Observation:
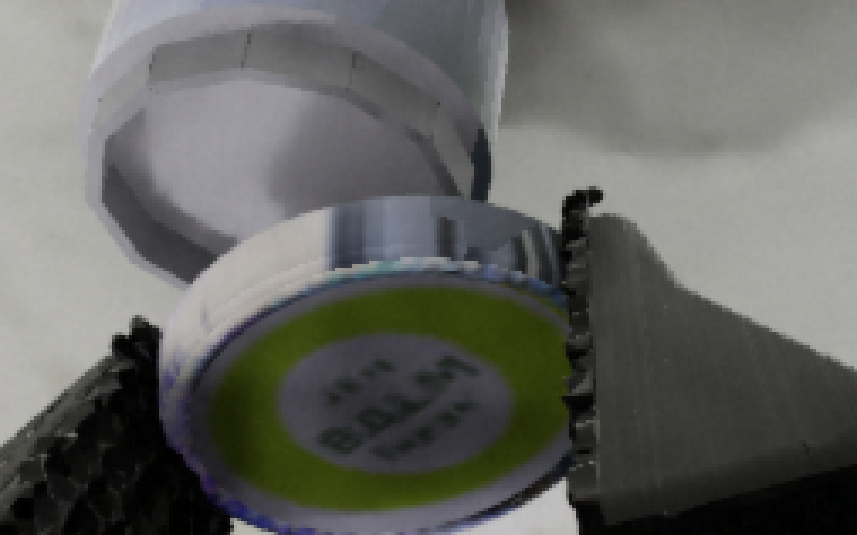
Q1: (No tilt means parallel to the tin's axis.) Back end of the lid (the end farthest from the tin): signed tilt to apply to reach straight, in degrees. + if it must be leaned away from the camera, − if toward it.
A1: 4°

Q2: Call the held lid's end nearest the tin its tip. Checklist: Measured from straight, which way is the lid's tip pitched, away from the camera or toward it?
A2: The tip is pitched 4° away from the camera.

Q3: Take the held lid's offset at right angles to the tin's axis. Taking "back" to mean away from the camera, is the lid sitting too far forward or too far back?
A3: too far back

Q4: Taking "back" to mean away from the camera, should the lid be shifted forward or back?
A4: forward

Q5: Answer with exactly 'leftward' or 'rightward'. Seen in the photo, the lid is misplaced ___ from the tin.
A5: rightward

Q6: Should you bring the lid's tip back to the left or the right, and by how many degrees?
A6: The right, 11°
